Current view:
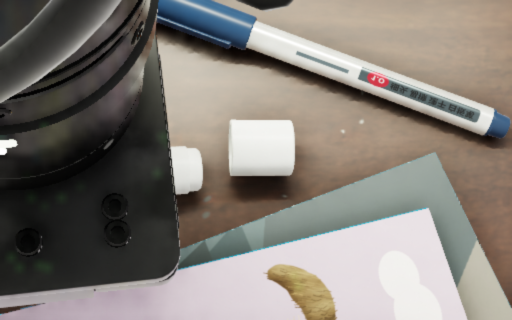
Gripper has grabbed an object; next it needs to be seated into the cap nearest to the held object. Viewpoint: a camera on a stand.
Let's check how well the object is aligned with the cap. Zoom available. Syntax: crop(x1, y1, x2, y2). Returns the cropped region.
crop(120, 100, 280, 260)
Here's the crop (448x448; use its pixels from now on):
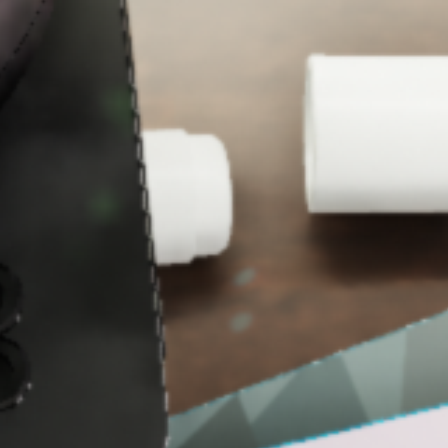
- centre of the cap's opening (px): [308, 134]
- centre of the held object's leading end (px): [220, 194]
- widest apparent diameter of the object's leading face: 120 px
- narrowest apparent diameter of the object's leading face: 23 px
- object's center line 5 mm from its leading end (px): [181, 196]
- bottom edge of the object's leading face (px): [223, 254]
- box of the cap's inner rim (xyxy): [304, 66, 312, 202]
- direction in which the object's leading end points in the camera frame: [0.97, -0.05, 0.25]
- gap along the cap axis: 10.9 mm
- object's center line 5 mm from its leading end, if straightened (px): [180, 194]
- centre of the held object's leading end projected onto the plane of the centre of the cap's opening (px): [308, 193]
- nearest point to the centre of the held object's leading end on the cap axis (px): [220, 134]

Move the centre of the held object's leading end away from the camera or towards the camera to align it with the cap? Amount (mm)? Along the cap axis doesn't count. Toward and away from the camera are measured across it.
Hard to tell from this view: probably between 16.0 mm towards and 8.0 mm away. I'd look again from closer, or from another side.

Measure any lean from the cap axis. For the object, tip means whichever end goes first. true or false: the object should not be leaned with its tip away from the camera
true

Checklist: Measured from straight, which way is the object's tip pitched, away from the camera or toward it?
The tip is pitched 10° away from the camera.
